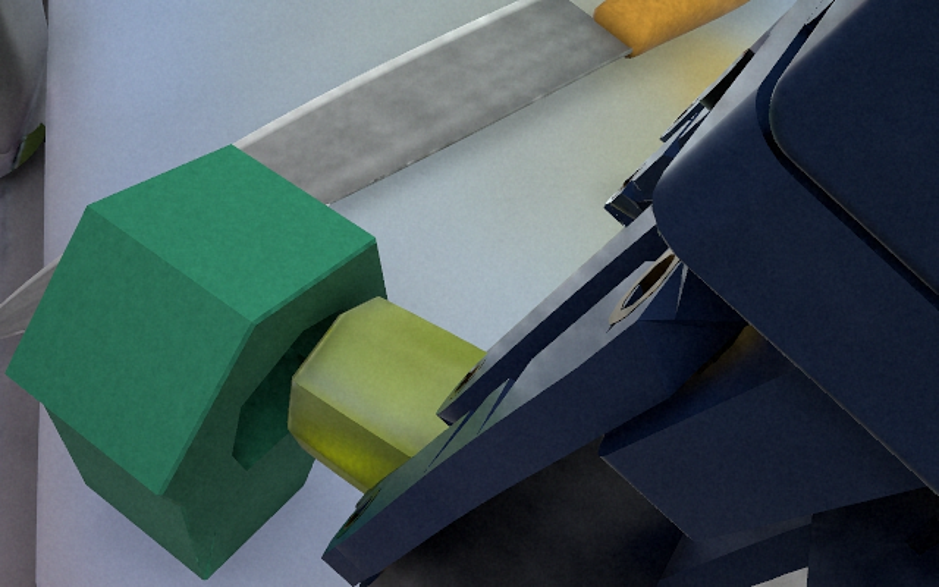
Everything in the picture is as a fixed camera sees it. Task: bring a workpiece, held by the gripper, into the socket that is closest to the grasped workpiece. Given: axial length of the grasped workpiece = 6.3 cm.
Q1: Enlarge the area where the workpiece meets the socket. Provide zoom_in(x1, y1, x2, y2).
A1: zoom_in(200, 180, 560, 540)
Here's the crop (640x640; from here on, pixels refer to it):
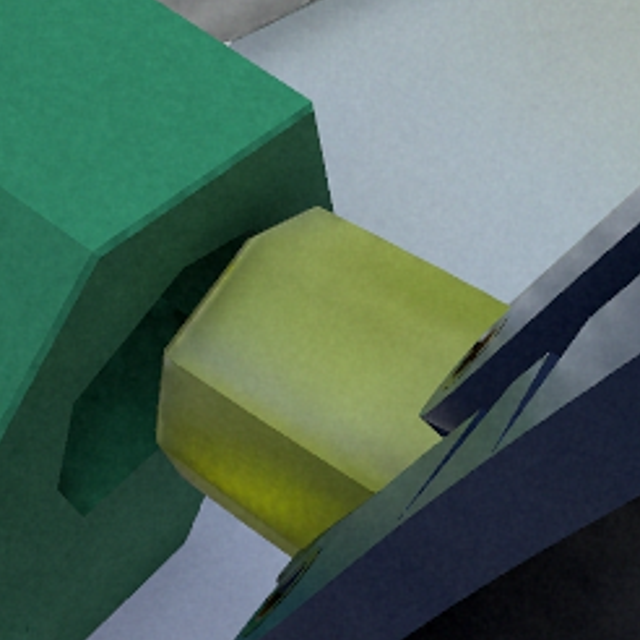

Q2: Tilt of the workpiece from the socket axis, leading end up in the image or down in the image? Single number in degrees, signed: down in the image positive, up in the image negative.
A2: 2
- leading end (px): [242, 331]
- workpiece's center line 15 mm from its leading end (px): [356, 404]
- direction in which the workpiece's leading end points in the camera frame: [-0.83, -0.47, 0.31]

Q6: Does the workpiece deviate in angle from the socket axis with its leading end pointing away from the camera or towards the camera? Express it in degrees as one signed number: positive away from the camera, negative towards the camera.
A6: 6
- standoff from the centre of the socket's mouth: 4.5 mm
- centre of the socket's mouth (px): [168, 368]
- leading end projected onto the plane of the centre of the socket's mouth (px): [209, 308]

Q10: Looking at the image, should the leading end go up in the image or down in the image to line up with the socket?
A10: down
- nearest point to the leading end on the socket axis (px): [201, 392]
